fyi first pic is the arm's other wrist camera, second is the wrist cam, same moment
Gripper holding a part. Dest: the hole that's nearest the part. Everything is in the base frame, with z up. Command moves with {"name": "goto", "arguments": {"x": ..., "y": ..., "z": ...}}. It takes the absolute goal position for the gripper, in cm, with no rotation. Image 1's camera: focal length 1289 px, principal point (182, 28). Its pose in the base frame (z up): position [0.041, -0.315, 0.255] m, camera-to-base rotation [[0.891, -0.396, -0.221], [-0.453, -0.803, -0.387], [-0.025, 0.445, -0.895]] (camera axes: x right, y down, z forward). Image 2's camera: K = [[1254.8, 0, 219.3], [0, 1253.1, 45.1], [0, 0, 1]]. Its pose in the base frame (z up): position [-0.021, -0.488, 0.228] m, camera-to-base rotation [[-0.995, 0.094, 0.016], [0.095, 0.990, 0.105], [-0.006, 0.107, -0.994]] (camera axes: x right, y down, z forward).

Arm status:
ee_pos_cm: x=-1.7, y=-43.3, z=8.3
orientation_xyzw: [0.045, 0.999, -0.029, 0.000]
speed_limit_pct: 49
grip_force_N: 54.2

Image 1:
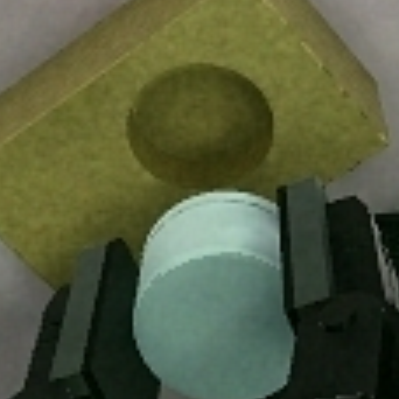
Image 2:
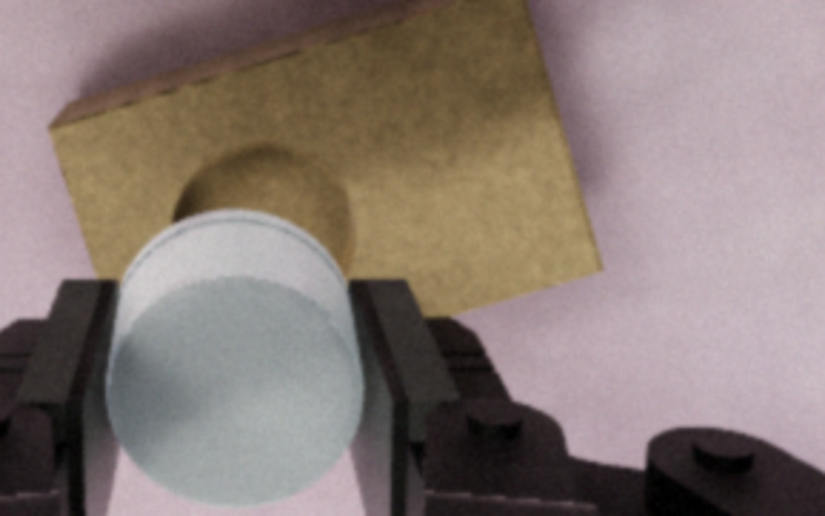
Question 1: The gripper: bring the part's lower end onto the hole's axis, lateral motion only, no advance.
{"name": "goto", "arguments": {"x": -2.2, "y": -43.1, "z": 8.3}}
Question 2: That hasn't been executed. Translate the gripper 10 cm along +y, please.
{"name": "goto", "arguments": {"x": -1.7, "y": -33.3, "z": 8.3}}
